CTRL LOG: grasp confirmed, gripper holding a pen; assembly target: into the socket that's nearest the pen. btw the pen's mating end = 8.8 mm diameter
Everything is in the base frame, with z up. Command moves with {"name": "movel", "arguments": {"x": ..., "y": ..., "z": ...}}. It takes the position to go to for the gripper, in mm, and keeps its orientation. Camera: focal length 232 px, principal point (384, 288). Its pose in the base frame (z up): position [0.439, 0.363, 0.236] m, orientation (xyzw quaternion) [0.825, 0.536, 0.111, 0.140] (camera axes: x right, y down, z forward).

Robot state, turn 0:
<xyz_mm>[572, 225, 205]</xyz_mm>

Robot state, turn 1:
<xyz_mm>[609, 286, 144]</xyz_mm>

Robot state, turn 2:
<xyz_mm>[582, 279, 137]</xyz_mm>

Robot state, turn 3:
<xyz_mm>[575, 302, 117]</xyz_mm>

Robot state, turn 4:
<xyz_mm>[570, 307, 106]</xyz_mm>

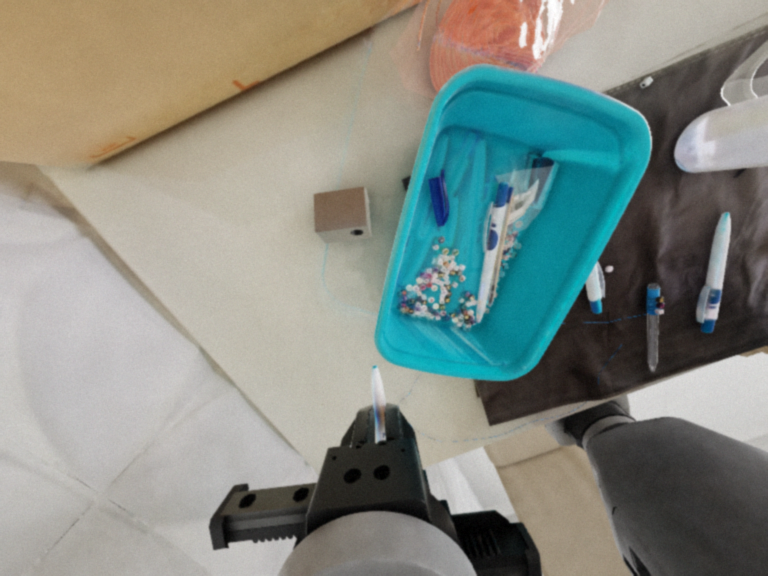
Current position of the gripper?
[570, 307, 106]
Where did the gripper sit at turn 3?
[575, 302, 117]
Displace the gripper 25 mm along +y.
{"name": "movel", "arguments": {"x": 570, "y": 332, "z": 106}}
